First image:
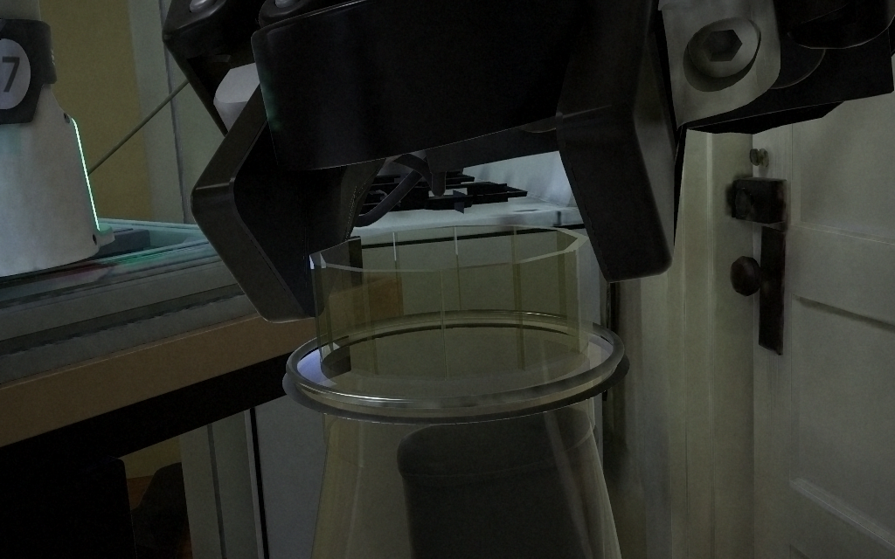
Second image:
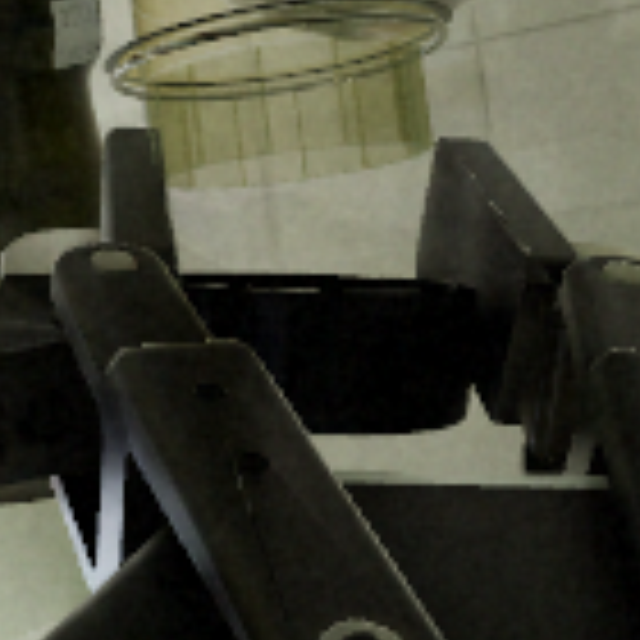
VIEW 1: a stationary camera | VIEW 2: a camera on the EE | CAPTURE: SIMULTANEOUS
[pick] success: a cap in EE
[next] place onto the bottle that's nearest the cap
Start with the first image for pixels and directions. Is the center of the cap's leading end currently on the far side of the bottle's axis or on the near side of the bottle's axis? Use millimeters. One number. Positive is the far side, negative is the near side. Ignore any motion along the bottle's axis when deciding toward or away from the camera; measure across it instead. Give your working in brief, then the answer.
The first image: leading end at (443, 129), bottle at (447, 244)
The second image: leading end at (307, 280), bottle at (290, 168)
Let g be the gap along the axis, d the offset away from the first image's camera, and s the offset to the right in the first image
s ≈ 0.3 mm
In the first image it looks 14.0 mm out along the axis: 0.99 g + 0.15 d = 14.0
In the second image it looks 14.1 mm out along the axis: 0.99 g - 0.11 d - 0.02 s = 14.1
Solving: g = 14.2 mm, d = -0.4 mm
Final answer: -0.4

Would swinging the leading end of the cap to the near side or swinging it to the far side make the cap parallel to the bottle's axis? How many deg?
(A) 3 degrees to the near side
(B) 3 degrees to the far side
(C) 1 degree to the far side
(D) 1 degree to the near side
A

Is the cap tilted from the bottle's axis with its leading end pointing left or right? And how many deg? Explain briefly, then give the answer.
Leading end at (443, 129)
10 mm back along its center line: (423, 47)
If it were straight, that would be at (438, 45)
The difference has a component of 14.5 px left
At about 8.38 px/mm, that's 14.5 / 8.38 = 1.7 mm
Its tail end leans asin(1.7 / 10) = 10° that way, so its leading end points right
Final answer: right, 10 degrees

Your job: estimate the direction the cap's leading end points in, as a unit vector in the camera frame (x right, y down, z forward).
[0.23, 0.94, 0.24]

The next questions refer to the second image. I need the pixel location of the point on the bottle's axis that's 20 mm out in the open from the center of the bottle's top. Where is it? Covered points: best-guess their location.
(310, 327)

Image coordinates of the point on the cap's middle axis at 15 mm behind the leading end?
(303, 400)

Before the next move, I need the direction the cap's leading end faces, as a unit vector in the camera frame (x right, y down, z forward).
[0.03, -1.00, -0.02]

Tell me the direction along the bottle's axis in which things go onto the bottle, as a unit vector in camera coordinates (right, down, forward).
[-0.12, -0.99, 0.09]

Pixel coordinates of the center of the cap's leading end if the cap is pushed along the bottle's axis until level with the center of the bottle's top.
(292, 168)

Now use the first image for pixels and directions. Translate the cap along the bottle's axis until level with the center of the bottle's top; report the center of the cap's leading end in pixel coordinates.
(450, 244)
